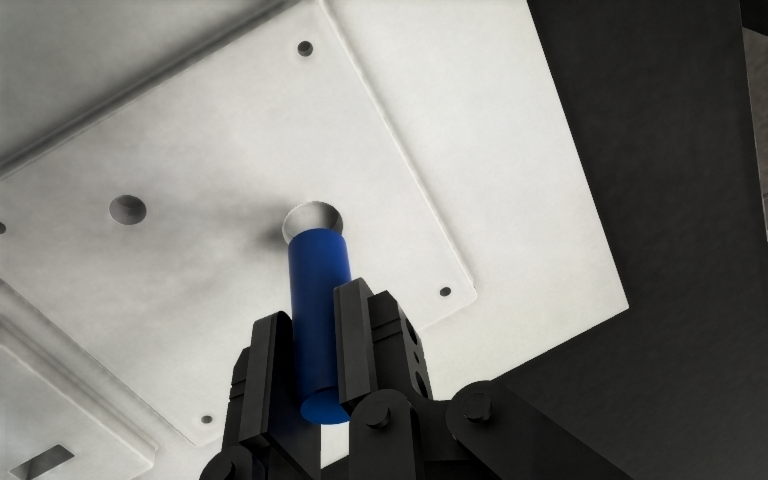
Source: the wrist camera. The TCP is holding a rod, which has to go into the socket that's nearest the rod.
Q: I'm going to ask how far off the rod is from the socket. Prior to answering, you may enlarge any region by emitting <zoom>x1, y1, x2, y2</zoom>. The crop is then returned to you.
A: <zoom>140, 160, 460, 480</zoom>
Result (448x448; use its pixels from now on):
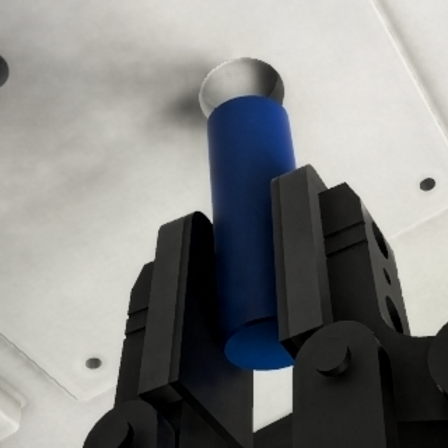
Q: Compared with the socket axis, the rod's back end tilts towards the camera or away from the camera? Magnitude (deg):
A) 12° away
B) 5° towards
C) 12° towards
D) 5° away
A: A
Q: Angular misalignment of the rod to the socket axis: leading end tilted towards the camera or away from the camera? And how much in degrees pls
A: 12° towards
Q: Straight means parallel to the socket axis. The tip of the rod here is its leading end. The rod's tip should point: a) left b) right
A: a
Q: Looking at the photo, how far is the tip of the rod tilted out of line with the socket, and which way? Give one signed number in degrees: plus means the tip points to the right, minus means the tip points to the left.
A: 6°
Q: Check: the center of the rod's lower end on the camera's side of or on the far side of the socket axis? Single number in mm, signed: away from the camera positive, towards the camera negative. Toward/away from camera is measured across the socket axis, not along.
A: +0.4
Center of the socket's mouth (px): (242, 95)
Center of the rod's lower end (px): (248, 123)
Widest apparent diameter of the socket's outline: 84 px
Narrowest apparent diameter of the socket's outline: 71 px
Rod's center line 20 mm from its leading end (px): (256, 202)
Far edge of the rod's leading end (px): (255, 149)
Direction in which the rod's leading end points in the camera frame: [-0.15, -0.71, 0.69]
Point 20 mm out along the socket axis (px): (256, 150)
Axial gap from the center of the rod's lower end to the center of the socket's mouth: 9.8 mm
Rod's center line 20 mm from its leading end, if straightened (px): (263, 184)
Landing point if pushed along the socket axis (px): (241, 97)
